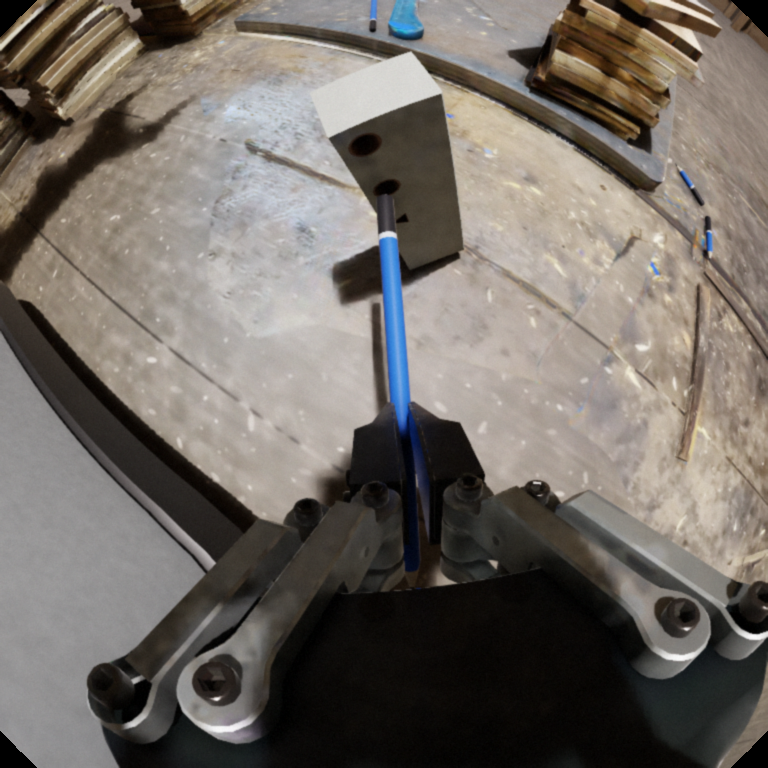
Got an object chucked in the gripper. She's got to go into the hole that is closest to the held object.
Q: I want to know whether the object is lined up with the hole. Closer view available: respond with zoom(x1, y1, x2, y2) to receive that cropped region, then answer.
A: zoom(340, 170, 440, 270)
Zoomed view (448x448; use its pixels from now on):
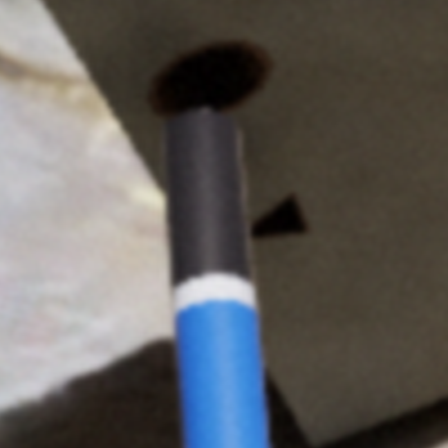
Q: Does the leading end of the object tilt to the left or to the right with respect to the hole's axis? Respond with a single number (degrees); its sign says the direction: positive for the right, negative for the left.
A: 14
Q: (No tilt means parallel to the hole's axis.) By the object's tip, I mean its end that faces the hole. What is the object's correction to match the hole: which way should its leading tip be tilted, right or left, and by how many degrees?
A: Left, 14 degrees
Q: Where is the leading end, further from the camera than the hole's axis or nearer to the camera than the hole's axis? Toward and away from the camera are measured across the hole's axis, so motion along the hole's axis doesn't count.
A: Nearer
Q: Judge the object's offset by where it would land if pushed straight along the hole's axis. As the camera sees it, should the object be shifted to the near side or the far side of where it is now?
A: the far side
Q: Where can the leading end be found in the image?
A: (198, 120)
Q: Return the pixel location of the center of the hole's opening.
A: (210, 82)
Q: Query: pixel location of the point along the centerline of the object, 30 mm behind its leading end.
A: (221, 391)
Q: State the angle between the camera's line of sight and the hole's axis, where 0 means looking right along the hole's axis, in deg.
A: 55°
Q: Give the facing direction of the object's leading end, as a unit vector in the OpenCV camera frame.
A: [-0.07, -0.99, 0.09]
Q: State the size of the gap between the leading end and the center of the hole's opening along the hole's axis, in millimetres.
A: 5.6 mm
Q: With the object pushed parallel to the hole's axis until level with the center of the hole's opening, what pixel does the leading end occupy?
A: (180, 77)
